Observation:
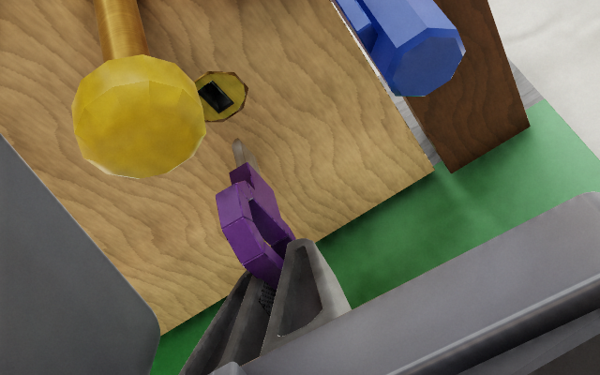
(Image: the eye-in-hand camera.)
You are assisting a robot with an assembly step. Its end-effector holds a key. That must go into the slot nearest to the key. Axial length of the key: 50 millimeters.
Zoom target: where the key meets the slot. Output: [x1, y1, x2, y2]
[150, 50, 340, 240]
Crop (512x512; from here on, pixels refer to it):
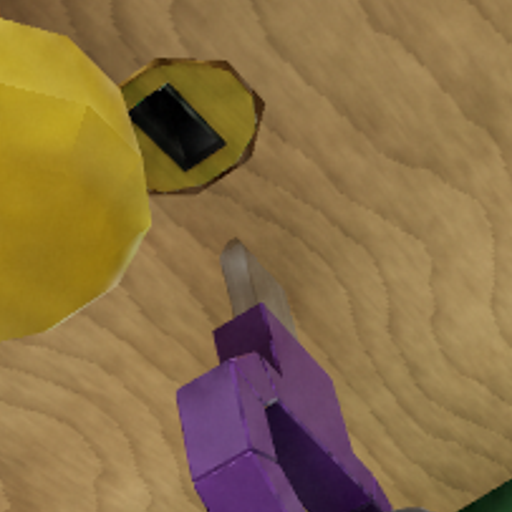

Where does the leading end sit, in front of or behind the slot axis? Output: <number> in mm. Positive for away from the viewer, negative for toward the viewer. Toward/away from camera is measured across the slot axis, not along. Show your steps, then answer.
Leading end at (248, 260), slot at (175, 129)
Gap along the axis ≈ 17.1 mm
Pushed straight in, it lands at (211, 157)
Its miss has a component of 38.6 px away from the viewer
Scale that way ≈ 6.7 px/mm
Offset = 38.6 / 6.7 = 5.8 mm
Final answer: 5.8

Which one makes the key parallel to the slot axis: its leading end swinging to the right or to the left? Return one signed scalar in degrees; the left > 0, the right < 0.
4

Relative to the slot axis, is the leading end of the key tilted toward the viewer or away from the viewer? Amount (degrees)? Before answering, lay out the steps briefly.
Leading end at (248, 260)
30 mm back along its center line: (300, 459)
If it were straight, that would be at (326, 472)
The difference has a component of 19.6 px toward the viewer
At about 6.18 px/mm, that's 19.6 / 6.18 = 3.2 mm
Its tail end leans asin(3.2 / 30) = 6° that way, so its leading end points away from the viewer
Final answer: 6 deg away

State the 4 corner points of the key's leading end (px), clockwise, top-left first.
(218, 242), (236, 230), (278, 277), (260, 288)

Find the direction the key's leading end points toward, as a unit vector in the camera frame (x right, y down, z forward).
[-0.23, -0.68, 0.70]

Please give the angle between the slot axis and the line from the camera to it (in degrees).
41

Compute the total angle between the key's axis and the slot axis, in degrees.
7
